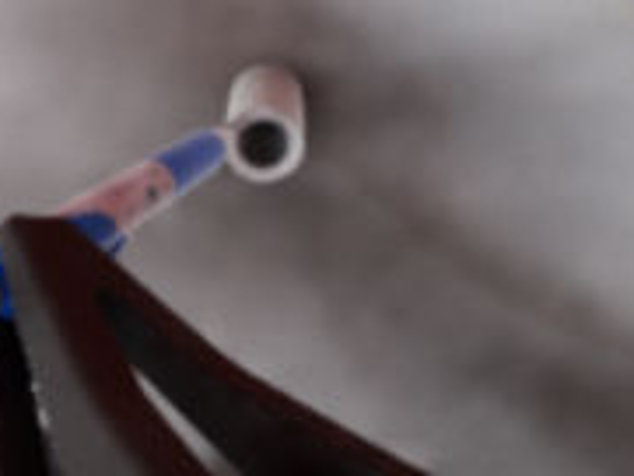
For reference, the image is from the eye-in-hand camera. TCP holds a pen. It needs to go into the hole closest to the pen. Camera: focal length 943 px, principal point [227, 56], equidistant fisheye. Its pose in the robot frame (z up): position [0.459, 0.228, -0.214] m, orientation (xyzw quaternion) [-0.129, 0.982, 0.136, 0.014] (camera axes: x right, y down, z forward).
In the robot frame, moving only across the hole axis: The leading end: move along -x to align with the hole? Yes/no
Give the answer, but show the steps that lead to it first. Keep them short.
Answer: Move right ≈ 9.4 mm, along [-0.99, -0.14, 0.00]
Move to the far side ≈ 2.2 mm, along [-0.14, 0.99, 0.00]
x: 9.4 × -0.99 + 2.2 × -0.14 = -9.6 mm
Answer: Yes
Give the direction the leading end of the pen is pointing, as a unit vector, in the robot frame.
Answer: [-0.23, 0.12, -0.97]
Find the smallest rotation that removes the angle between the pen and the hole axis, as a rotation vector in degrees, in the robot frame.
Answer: [-7, -13, 0]
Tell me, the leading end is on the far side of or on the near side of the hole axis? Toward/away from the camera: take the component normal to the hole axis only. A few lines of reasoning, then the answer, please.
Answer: Leading end at [228, 136], hole at [263, 144]
Gap along the axis ≈ 3.0 mm
Pushed straight in, it lands at [228, 132]
Its miss has a component of 7.7 px to the near side
Scale that way ≈ 3.54 px/mm
Offset = 7.7 / 3.54 = 2.2 mm
Answer: Near side
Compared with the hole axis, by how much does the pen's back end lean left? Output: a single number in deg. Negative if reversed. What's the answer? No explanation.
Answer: 12
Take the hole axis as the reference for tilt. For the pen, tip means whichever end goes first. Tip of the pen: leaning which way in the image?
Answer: Right
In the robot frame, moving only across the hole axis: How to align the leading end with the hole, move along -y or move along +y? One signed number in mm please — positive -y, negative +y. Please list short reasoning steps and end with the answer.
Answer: Move right ≈ 9.4 mm, along [-0.99, -0.14, 0.00]
Move to the far side ≈ 2.2 mm, along [-0.14, 0.99, 0.00]
y: 9.4 × -0.14 + 2.2 × 0.99 = 0.9 mm
Answer: -0.9
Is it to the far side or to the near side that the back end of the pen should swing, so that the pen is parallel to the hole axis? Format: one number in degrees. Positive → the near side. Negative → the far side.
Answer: -9
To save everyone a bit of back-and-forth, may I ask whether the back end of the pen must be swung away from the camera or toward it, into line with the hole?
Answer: Away
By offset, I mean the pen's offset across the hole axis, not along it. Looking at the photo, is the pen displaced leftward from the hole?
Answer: Yes
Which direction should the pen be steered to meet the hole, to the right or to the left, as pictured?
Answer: It should be steered to the right.
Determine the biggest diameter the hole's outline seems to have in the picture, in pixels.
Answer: 49 px
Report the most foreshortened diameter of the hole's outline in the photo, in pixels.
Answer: 45 px
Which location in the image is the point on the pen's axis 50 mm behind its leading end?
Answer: [169, 174]
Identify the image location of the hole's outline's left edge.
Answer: [238, 141]
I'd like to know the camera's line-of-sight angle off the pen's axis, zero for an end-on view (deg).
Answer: 17°
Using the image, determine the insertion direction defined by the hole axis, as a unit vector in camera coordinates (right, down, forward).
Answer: [0.06, -0.26, 0.96]
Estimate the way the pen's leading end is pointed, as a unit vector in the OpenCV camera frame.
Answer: [0.25, -0.08, 0.97]
